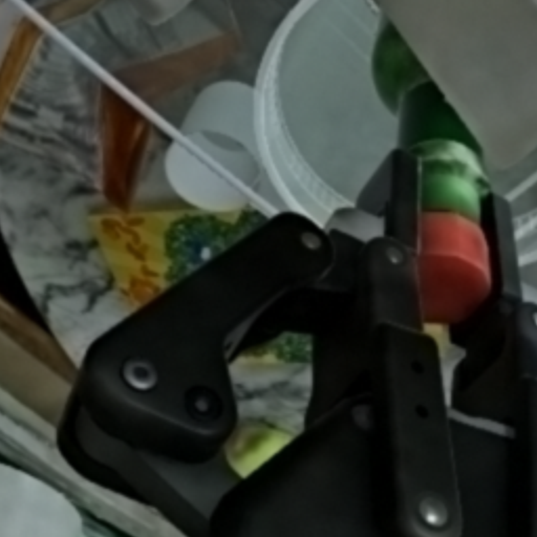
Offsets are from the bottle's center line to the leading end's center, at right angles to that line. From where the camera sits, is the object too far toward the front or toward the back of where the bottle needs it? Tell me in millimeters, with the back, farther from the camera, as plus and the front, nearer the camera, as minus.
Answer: -1.6 mm
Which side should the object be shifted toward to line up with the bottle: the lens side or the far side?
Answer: the far side
